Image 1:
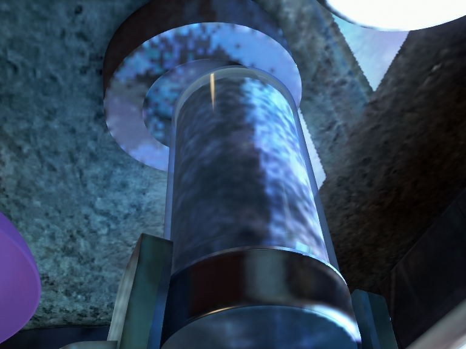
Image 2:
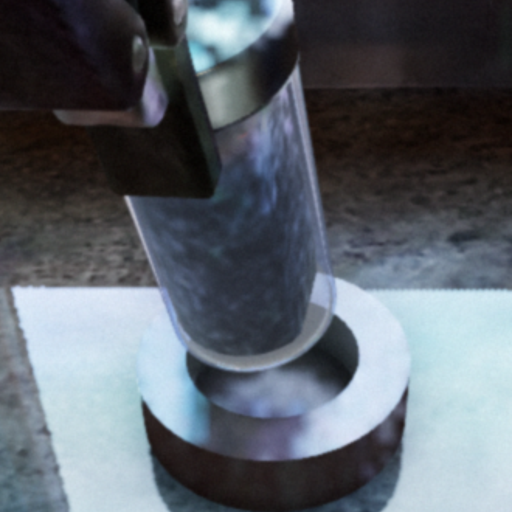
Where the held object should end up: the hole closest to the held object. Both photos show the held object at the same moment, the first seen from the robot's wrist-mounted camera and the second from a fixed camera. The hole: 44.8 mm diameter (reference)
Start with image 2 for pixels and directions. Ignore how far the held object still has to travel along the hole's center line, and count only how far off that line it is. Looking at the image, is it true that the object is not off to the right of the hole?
Yes

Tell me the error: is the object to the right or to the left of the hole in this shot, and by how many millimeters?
To the left, 3.8 millimeters

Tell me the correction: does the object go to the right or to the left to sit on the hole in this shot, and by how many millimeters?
To the right, 3.8 millimeters

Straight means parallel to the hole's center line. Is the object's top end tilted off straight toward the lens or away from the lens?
Toward the lens, 9 degrees.

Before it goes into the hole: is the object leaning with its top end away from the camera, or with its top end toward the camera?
toward

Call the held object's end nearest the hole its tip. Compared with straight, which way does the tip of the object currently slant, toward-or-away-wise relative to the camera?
Away from the camera

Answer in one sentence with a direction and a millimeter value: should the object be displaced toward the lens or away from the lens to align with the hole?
It should be displaced 8.4 mm toward the lens.

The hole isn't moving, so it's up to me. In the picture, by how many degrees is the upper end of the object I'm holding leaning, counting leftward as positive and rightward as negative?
8°

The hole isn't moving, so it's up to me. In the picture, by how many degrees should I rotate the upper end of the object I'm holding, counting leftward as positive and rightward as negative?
-8°

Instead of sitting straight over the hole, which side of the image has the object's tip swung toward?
Right
